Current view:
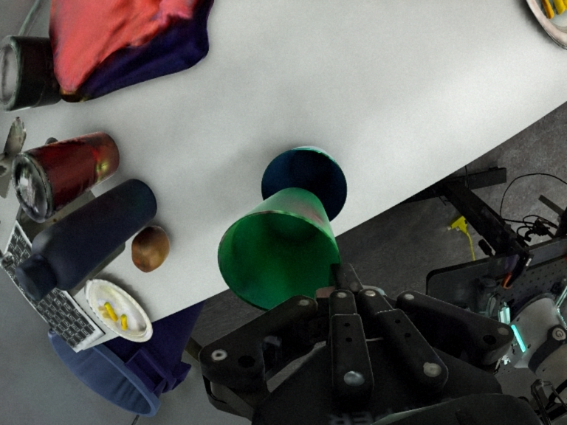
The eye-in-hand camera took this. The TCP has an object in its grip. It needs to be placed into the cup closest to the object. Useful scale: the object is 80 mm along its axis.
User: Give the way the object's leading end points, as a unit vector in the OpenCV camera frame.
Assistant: [0.16, -0.41, 0.90]
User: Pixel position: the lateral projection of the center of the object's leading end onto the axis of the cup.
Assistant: (301, 199)
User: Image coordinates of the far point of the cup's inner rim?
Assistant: (293, 226)
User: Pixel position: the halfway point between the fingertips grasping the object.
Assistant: (338, 277)
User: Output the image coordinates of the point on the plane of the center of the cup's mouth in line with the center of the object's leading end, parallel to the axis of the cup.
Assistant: (297, 206)
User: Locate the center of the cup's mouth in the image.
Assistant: (303, 191)
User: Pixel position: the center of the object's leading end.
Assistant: (295, 215)
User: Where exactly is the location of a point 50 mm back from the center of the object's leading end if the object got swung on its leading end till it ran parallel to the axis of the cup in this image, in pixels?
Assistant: (286, 246)
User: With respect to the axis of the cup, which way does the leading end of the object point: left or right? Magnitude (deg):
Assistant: 0°
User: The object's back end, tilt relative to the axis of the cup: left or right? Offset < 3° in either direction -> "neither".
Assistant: neither
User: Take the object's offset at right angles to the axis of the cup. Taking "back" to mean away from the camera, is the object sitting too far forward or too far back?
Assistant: too far back
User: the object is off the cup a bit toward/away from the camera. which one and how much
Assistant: away, 16.3 mm
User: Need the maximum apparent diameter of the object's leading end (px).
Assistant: 60 px
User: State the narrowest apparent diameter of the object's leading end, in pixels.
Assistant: 54 px
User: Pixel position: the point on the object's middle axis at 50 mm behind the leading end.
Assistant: (286, 245)
